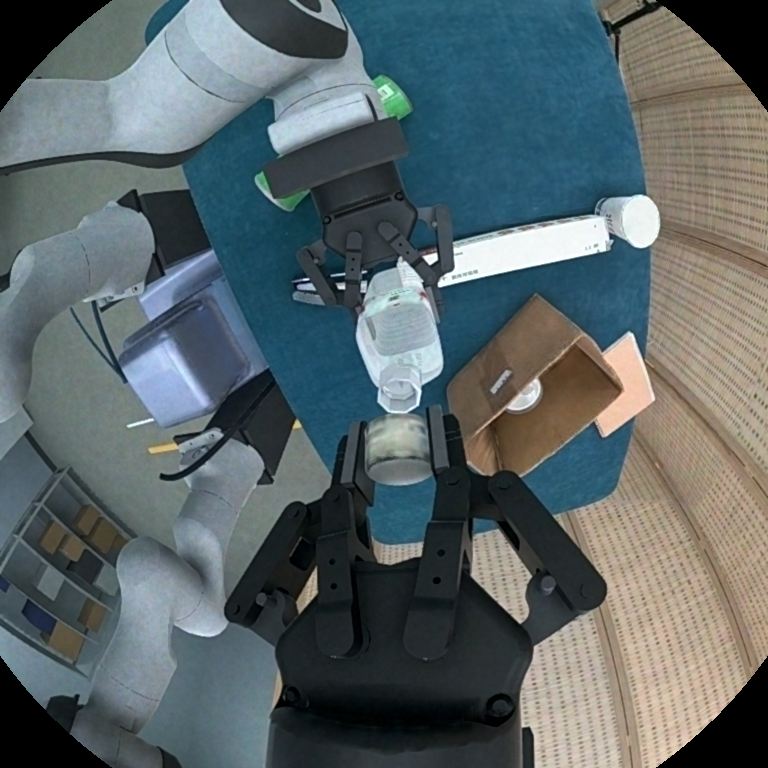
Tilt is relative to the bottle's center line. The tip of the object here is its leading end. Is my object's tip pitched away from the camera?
No.

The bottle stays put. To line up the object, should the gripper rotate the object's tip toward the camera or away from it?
Rotate the tip 17° away from the camera.

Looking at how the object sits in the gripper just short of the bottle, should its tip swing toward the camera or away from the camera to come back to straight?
Its tip should swing 17° away from the camera.

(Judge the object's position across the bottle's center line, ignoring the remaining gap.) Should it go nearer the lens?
No

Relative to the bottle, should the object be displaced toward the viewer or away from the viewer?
Away from the viewer

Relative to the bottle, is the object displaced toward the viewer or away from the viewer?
Toward the viewer

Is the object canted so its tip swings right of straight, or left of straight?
Left

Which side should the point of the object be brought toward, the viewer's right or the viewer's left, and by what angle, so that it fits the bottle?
The viewer's right, 3°
